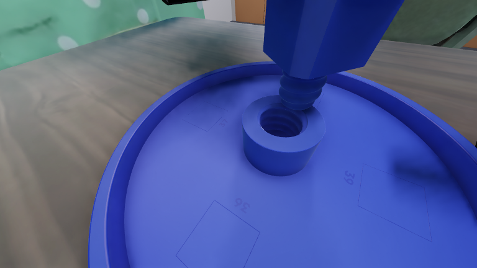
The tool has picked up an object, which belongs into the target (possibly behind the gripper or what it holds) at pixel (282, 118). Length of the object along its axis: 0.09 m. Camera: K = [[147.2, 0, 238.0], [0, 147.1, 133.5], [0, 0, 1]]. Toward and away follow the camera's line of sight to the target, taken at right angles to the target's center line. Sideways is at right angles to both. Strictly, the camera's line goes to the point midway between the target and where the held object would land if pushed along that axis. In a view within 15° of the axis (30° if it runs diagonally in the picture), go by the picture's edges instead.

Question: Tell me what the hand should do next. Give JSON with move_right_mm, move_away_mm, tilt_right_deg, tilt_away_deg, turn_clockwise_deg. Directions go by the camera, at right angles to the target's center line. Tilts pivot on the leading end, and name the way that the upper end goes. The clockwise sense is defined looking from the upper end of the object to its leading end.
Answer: {"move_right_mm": -4.6, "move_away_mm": -15.8, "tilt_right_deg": -1, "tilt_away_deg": 0, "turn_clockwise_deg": 0}
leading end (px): (295, 101)
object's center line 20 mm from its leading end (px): (306, 68)
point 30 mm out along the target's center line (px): (295, 62)
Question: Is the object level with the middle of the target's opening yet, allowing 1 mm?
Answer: yes
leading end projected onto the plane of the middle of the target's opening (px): (295, 102)
